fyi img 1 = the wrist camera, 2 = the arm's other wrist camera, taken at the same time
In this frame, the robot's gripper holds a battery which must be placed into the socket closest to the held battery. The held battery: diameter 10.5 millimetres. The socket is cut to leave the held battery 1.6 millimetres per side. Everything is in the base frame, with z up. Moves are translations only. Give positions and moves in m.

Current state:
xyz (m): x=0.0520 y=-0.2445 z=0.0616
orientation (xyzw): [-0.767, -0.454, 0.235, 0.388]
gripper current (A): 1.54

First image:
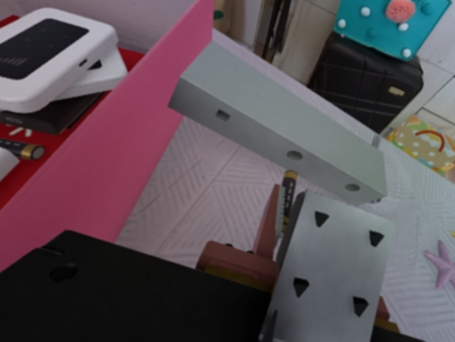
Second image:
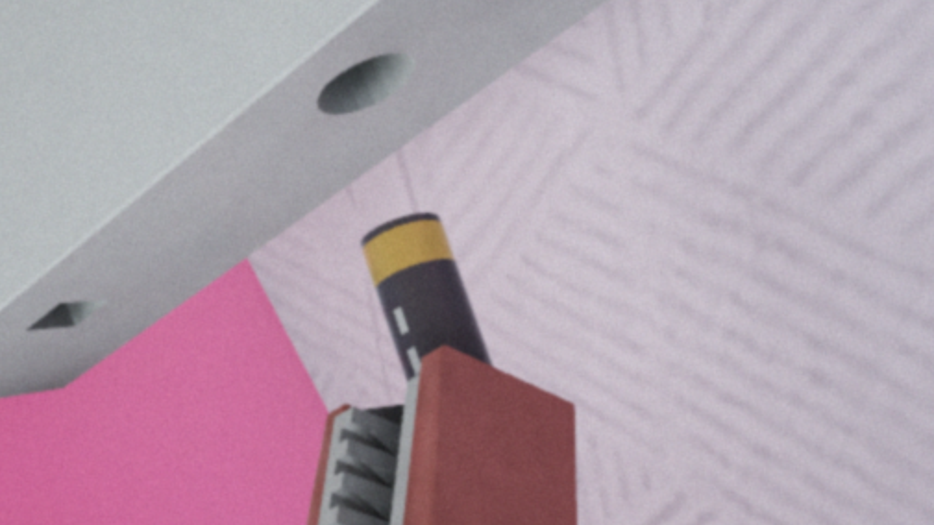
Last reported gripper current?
1.54 A
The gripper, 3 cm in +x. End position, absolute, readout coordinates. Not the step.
x=0.0820 y=-0.2445 z=0.0616
